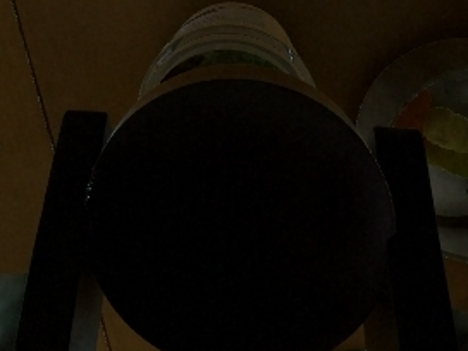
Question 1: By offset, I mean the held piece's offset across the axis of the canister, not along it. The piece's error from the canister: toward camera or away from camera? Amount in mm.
Away from camera, 2.1 mm.

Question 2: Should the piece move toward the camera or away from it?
toward

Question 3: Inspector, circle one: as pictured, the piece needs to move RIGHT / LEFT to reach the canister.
Left

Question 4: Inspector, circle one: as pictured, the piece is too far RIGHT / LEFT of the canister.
Right
